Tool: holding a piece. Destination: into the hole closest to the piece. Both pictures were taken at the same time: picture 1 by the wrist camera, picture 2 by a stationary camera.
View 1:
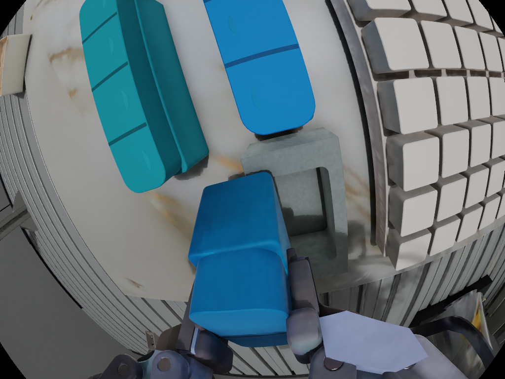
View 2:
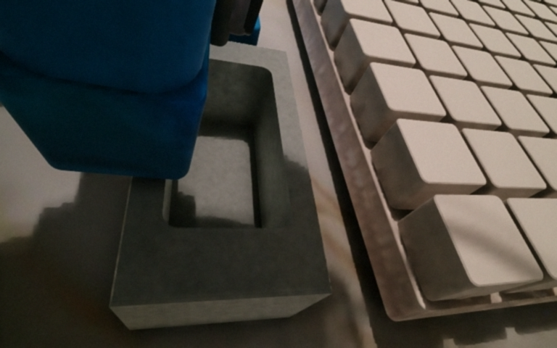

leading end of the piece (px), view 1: (254, 227)
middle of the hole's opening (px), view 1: (305, 224)
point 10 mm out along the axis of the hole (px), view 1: (307, 235)
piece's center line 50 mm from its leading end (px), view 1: (256, 320)
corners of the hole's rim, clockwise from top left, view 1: (262, 179), (327, 165), (336, 258), (287, 267)
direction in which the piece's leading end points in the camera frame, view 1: [-0.01, -0.60, 0.80]
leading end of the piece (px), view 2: (137, 68)
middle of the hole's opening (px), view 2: (228, 129)
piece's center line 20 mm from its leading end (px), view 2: (132, 13)
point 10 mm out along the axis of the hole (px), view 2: (233, 106)
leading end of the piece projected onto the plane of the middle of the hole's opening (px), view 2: (140, 93)
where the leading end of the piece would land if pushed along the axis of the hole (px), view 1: (256, 217)
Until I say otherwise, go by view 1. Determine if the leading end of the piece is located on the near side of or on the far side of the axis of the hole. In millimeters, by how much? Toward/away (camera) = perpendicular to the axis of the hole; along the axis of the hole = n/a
near side, 5.2 mm
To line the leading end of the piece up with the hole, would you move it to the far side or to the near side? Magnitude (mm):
far side, 5.2 mm
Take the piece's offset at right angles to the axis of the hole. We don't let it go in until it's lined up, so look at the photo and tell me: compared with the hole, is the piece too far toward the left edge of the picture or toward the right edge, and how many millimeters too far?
Toward the left edge, 28.6 mm
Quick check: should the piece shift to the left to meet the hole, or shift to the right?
It should shift to the right.
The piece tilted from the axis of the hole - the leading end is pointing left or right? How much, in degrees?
left, 7°
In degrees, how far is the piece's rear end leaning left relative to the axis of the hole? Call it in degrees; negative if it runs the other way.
-7
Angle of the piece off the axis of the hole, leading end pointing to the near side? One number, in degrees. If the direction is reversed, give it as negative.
12
